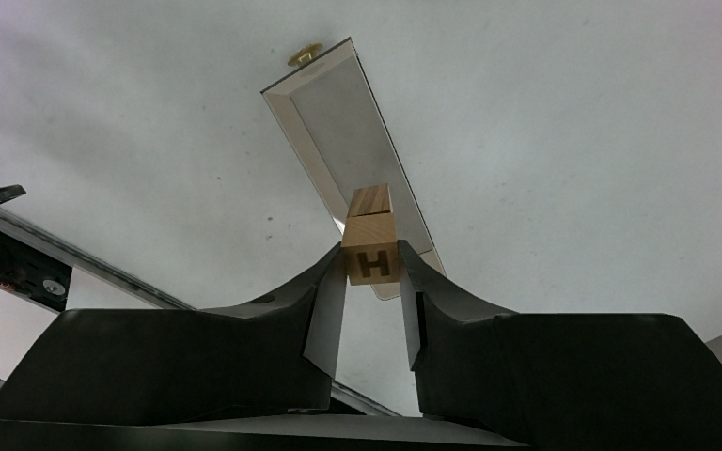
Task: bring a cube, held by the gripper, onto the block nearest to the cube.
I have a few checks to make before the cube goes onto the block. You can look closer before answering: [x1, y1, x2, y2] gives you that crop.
[330, 180, 450, 300]
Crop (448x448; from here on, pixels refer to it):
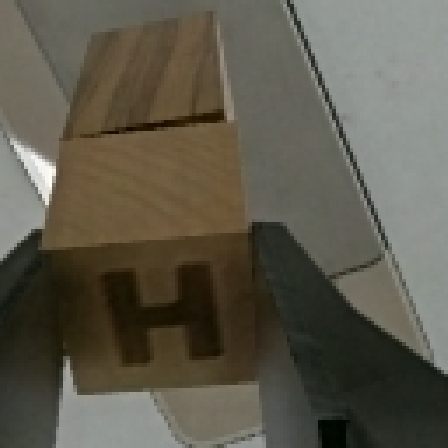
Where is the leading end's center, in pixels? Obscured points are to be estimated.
(159, 201)
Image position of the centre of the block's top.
(158, 198)
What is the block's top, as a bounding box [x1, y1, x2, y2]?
[58, 108, 253, 280]
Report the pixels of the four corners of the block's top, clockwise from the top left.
(58, 138), (226, 108), (253, 255), (97, 280)
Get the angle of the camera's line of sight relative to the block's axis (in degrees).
28°
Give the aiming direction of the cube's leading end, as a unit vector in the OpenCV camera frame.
[0.06, -0.55, 0.83]
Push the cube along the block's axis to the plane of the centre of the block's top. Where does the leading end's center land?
(160, 190)
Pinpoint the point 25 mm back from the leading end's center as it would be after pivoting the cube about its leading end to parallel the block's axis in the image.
(155, 281)
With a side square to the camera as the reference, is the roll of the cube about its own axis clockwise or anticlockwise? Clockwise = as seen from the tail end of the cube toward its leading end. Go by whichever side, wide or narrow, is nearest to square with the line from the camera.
anticlockwise
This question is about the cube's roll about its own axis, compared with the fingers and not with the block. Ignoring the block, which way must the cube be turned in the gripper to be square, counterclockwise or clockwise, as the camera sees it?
It must be turned clockwise in the gripper.
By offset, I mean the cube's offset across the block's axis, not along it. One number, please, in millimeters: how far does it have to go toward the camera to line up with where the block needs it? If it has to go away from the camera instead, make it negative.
-1.6 mm
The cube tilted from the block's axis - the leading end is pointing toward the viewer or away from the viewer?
toward
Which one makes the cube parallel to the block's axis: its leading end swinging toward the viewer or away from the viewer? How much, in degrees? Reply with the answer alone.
away, 7°
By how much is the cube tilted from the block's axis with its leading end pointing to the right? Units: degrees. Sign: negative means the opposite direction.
-1
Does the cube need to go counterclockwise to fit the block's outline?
Yes
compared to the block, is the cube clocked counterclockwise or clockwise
clockwise
